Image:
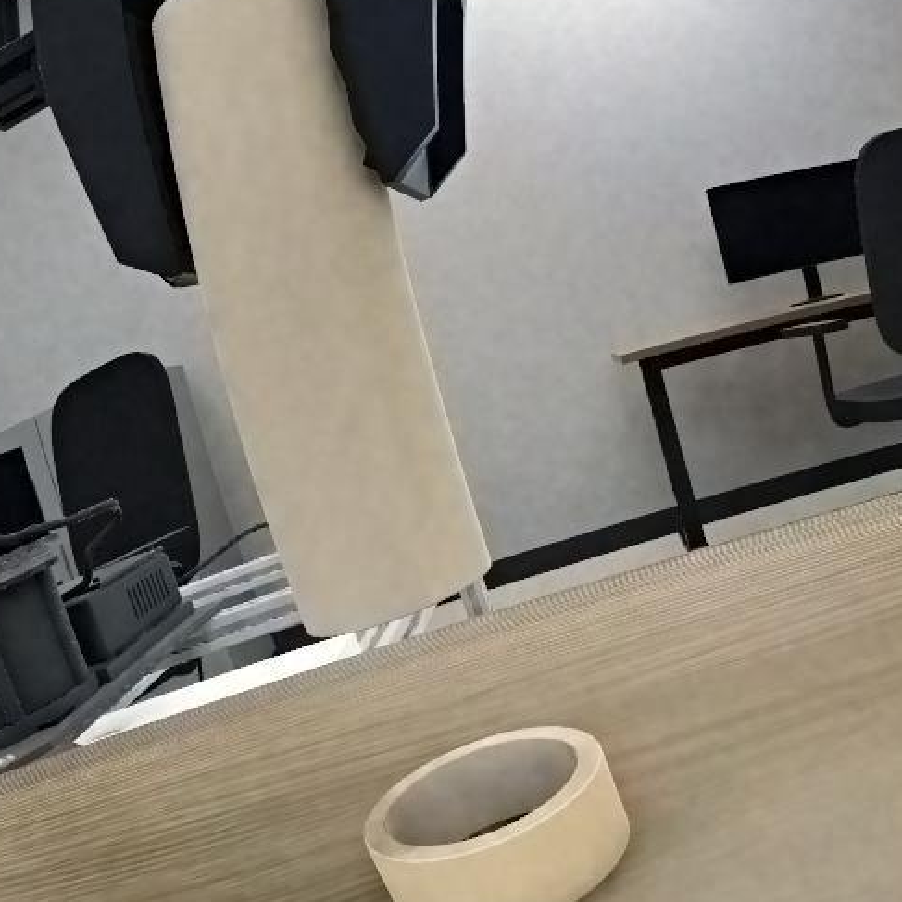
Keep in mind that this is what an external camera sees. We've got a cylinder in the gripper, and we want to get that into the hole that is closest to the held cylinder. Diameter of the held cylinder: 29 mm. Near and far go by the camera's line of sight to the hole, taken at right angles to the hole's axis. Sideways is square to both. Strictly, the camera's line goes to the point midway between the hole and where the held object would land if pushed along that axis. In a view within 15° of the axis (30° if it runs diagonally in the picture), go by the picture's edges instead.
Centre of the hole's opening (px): (479, 787)
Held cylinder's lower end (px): (398, 596)
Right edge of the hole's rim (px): (574, 747)
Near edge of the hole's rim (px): (497, 828)
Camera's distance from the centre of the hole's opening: 15.4 cm
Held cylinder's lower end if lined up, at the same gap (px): (404, 590)
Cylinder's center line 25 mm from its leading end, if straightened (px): (344, 429)
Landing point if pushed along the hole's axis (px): (476, 795)
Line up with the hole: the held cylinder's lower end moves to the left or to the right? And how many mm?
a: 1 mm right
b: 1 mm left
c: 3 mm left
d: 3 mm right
a
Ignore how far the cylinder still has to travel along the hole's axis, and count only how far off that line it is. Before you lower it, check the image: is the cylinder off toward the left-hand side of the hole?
Yes
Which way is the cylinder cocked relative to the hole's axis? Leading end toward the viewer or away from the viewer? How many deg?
0.7 deg away
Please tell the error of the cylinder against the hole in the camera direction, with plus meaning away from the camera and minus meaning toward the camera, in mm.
-3 mm
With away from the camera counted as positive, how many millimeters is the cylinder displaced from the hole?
-3 mm
